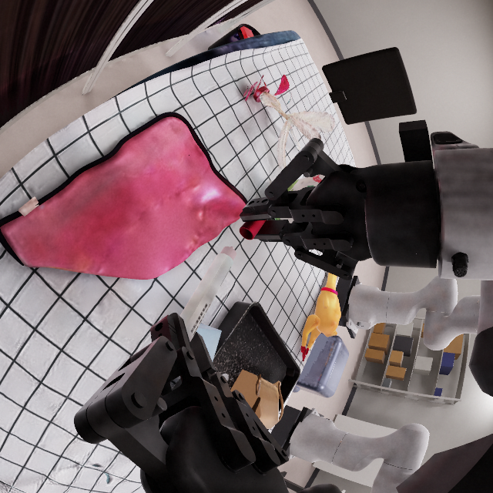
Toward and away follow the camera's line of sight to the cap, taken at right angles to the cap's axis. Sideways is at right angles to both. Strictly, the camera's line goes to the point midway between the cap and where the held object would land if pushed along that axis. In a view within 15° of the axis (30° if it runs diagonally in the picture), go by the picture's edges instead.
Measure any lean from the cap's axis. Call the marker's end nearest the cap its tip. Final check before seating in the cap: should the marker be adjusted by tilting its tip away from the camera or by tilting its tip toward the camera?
It should be adjusted by tilting its tip 9° toward the camera.
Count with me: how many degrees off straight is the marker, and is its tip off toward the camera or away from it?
9 degrees, away from the camera.
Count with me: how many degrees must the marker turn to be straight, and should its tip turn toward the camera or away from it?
9 degrees, toward the camera.
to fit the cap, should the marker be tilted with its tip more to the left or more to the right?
right
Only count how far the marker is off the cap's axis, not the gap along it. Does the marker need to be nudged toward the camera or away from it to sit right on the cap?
Away from it
